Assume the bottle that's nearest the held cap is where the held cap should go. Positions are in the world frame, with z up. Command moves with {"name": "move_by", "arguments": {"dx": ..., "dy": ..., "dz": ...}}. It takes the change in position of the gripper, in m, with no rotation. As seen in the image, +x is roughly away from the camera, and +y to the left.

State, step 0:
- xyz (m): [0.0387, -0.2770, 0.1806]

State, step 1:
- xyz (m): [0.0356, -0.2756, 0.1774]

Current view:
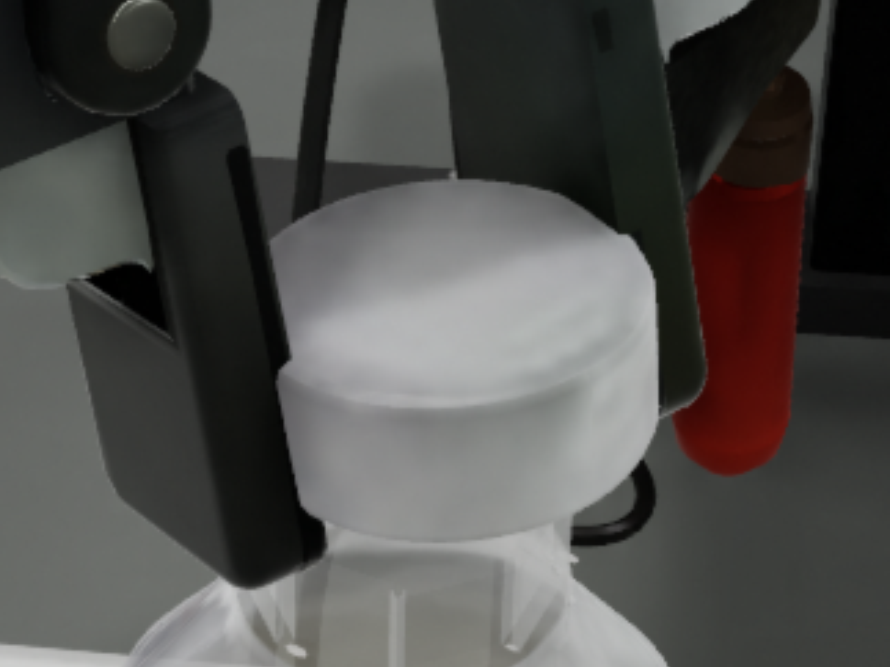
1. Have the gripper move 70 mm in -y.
{"name": "move_by", "arguments": {"dx": 0.0000, "dy": -0.0700, "dz": 0.0000}}
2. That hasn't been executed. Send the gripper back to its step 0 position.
{"name": "move_by", "arguments": {"dx": 0.0031, "dy": -0.0014, "dz": 0.0032}}
